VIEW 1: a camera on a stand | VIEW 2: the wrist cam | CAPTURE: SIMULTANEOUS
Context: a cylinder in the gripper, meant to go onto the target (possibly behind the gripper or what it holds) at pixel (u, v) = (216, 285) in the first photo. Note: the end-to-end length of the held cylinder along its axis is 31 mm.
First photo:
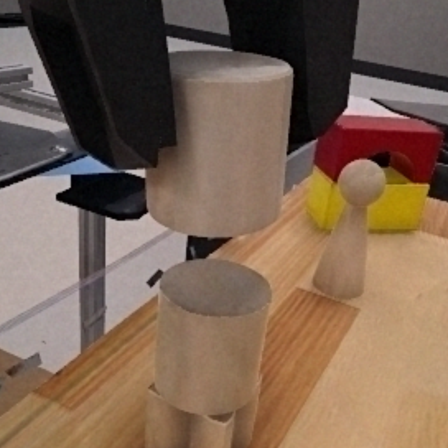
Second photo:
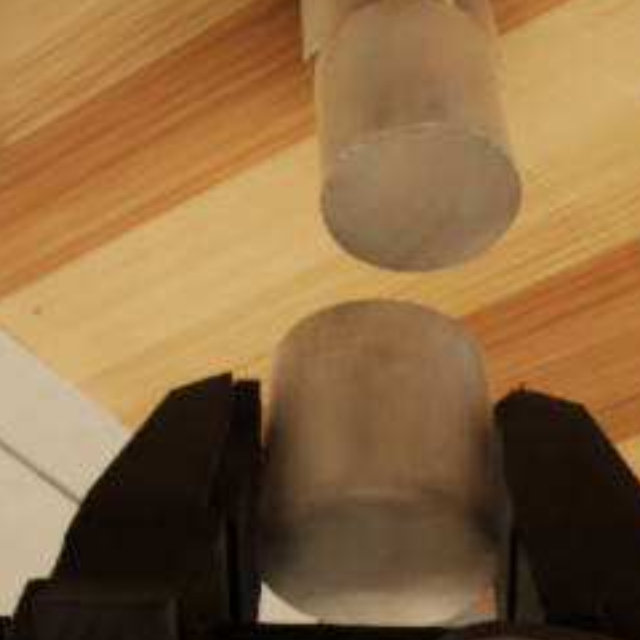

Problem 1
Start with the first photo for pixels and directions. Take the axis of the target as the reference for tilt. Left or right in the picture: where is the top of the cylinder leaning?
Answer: Left
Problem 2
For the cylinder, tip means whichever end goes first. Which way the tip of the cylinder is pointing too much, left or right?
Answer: It points too much to the right.
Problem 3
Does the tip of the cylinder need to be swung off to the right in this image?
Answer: No.
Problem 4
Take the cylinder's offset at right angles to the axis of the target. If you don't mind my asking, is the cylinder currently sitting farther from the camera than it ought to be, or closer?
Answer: closer
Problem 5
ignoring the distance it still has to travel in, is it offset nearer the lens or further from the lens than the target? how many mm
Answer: nearer the lens, 10 mm
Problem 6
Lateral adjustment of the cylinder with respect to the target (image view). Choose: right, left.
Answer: Right
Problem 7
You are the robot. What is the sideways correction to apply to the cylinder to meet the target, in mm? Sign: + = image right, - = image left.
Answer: +2 mm
